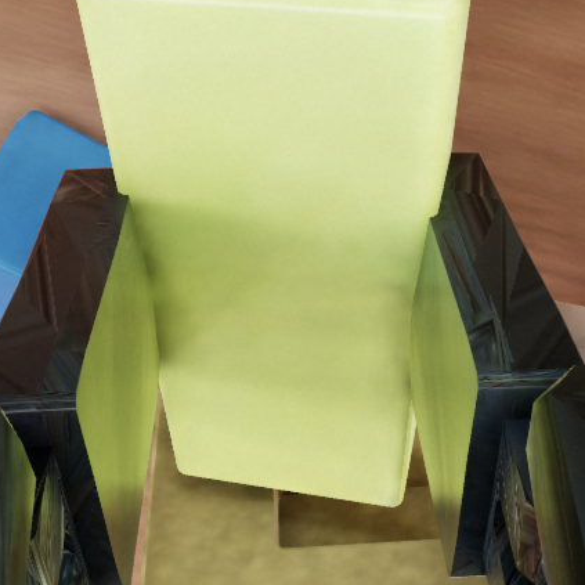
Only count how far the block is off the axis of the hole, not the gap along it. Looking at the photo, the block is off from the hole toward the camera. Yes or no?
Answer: Yes

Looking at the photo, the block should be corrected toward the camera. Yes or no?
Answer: No

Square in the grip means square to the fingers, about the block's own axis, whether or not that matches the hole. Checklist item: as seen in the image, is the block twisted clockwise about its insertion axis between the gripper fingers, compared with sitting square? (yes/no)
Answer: Yes

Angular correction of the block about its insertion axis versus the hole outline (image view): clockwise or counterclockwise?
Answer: counterclockwise

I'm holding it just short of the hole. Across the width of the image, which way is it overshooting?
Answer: To the left.

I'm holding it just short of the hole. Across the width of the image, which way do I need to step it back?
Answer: To the right.

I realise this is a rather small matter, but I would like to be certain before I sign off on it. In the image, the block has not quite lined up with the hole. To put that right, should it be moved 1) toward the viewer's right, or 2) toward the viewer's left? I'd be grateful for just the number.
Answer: 1
